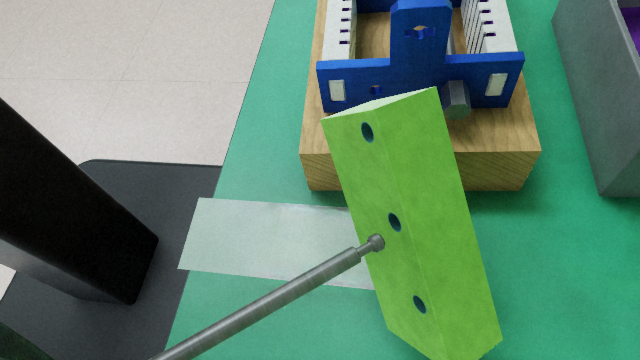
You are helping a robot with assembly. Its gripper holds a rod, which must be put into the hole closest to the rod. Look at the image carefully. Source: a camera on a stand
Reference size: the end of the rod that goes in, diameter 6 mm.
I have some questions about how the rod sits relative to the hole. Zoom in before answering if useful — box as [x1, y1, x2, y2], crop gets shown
[290, 160, 450, 320]
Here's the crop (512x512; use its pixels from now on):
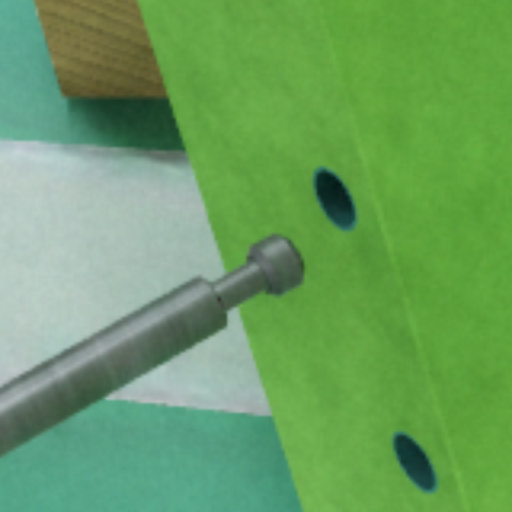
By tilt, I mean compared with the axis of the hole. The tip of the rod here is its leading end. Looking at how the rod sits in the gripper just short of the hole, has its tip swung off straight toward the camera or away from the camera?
Its tip has swung 5.6° toward the camera.
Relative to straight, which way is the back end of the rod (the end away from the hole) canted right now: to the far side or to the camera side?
Far side
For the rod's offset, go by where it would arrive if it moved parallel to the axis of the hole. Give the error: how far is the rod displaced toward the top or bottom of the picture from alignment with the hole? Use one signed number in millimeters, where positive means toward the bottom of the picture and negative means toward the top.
+3.2 mm
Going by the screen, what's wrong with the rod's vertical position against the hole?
It's low
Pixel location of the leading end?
(292, 255)
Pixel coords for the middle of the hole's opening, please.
(334, 199)
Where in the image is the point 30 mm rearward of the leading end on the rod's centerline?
(41, 398)
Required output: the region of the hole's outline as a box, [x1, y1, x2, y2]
[315, 170, 354, 227]
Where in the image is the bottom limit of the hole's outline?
(349, 227)
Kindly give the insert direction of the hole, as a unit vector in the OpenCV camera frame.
[0.86, -0.36, 0.35]
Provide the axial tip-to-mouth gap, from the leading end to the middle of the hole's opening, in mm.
7.1 mm
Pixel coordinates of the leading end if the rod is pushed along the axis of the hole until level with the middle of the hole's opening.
(347, 227)
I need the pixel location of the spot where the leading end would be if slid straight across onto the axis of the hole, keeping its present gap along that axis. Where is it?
(279, 226)
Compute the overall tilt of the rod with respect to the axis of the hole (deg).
6.2°
